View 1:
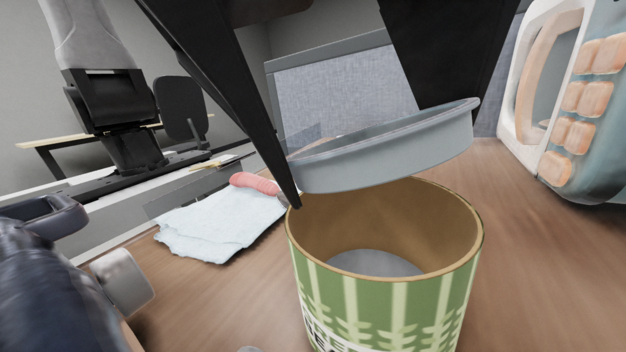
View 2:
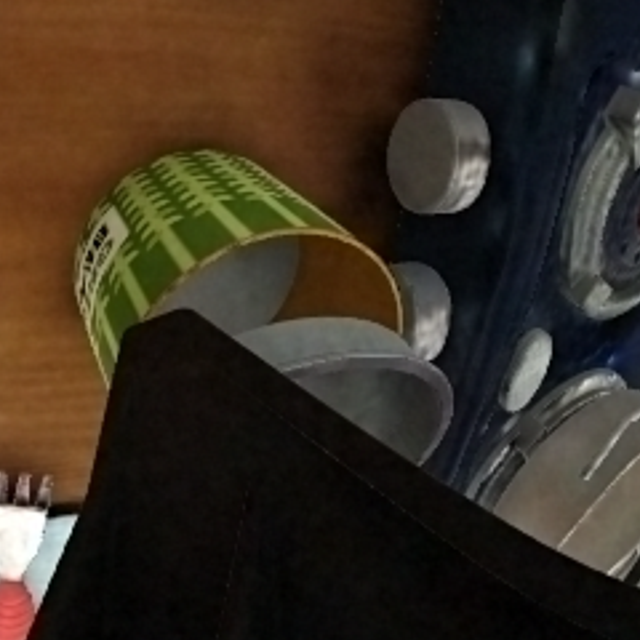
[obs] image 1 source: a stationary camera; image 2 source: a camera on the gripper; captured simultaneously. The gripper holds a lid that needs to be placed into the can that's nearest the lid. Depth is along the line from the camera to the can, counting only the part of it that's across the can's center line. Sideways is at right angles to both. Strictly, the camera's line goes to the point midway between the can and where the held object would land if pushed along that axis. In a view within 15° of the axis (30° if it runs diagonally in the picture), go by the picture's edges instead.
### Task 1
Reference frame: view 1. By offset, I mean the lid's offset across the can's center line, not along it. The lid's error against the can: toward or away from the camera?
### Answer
Away
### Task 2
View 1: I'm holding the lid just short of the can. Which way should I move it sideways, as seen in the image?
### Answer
Left.
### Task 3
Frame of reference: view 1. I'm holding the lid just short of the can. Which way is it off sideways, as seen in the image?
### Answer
Right.
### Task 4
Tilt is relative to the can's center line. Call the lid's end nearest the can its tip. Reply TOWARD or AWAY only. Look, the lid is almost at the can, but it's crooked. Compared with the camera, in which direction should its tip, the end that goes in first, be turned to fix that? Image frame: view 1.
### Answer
AWAY
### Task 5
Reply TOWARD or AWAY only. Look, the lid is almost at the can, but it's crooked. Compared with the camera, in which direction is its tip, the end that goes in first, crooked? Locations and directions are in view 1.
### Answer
TOWARD
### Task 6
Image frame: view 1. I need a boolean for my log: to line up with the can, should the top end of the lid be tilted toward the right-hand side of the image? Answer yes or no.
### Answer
yes
